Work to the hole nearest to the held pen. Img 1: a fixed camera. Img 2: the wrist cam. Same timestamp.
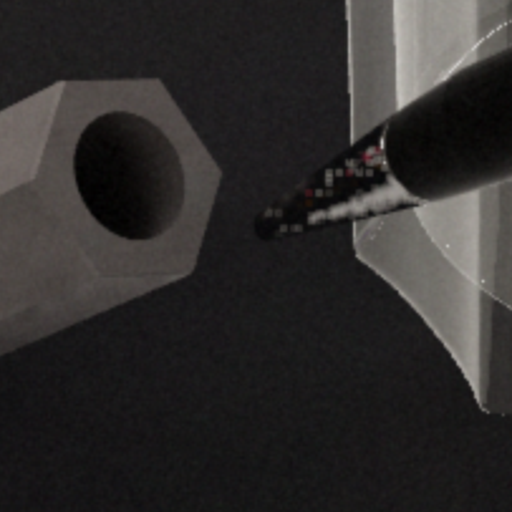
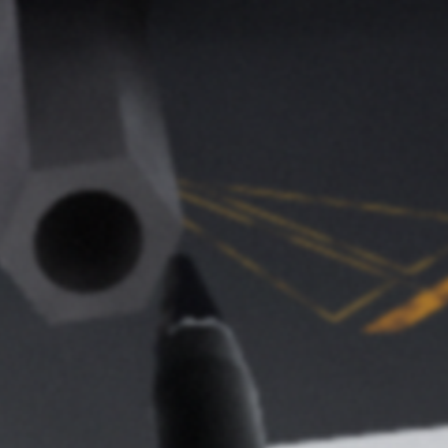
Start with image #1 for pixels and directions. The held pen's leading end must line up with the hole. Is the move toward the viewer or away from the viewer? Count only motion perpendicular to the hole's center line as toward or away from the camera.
away
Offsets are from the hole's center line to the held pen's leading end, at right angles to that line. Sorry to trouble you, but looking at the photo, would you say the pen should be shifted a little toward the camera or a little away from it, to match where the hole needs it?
away
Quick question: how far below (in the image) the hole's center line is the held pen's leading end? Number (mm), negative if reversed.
8
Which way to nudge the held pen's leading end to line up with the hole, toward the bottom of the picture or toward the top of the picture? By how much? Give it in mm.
8 mm up
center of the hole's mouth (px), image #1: (129, 175)
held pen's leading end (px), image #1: (264, 228)
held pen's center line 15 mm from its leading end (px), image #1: (382, 173)
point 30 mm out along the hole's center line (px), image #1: (357, 68)
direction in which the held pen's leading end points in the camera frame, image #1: [-0.54, 0.26, 0.80]
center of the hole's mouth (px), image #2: (88, 242)
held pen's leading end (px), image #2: (180, 264)
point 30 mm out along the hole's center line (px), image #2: (105, 376)
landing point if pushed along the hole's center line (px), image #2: (166, 194)
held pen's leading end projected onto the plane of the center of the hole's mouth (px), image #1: (140, 281)
